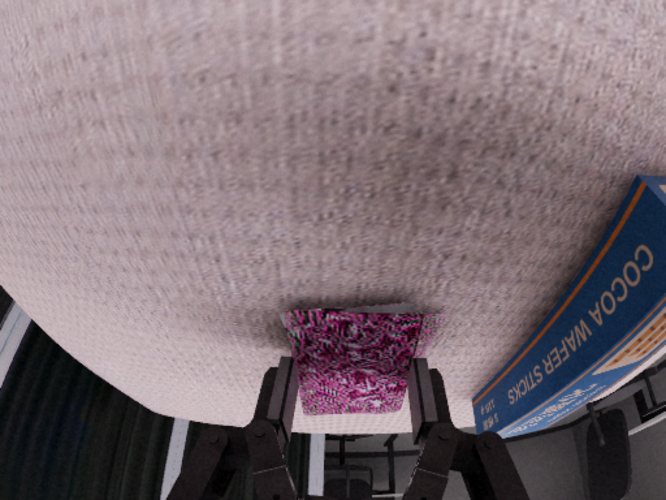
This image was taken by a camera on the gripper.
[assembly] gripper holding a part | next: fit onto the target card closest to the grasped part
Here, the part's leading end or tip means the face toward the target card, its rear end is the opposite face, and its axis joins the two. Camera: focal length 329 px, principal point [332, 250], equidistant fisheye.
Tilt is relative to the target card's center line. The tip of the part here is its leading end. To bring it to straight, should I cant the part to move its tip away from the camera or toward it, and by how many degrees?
Tip toward the camera, 12°
